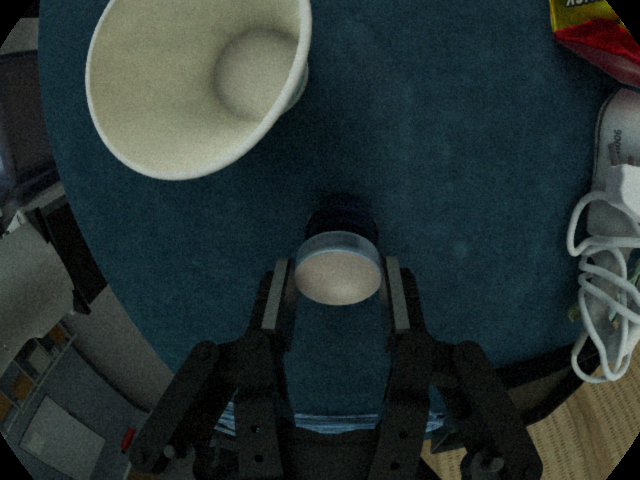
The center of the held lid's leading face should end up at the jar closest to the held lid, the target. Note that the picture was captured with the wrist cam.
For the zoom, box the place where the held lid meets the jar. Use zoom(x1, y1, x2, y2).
zoom(250, 180, 400, 330)
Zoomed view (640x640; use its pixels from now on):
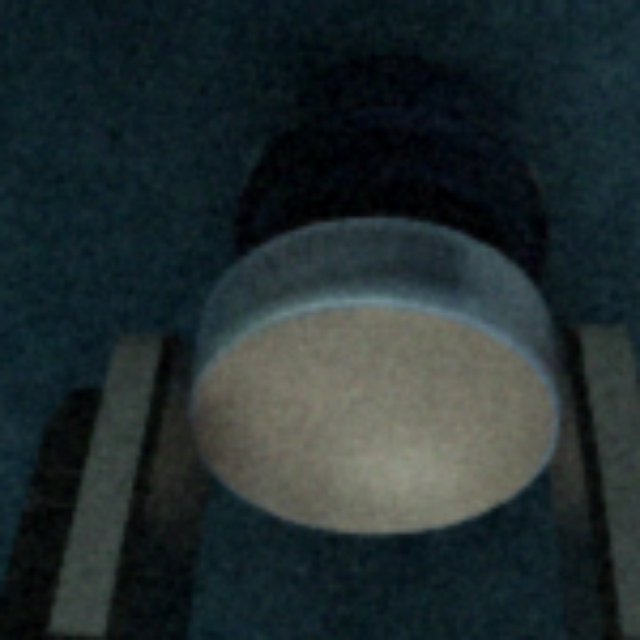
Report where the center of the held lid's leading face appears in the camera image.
[375, 350]
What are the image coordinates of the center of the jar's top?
[390, 296]
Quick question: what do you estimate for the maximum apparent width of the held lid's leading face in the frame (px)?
353 px
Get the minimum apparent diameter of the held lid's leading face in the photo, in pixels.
239 px
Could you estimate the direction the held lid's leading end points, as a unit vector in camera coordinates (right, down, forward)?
[0.06, -0.68, 0.73]
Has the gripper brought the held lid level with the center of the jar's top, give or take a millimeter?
no
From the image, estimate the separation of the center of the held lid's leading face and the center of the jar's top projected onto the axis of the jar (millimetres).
11.4 mm
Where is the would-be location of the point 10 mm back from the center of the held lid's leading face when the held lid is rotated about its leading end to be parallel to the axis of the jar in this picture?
[373, 405]
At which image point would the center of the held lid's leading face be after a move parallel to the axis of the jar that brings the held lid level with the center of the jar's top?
[377, 296]
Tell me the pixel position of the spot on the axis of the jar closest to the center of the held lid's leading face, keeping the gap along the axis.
[389, 350]
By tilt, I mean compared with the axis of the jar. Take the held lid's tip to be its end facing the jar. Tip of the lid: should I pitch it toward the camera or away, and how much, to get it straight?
Away, 12°
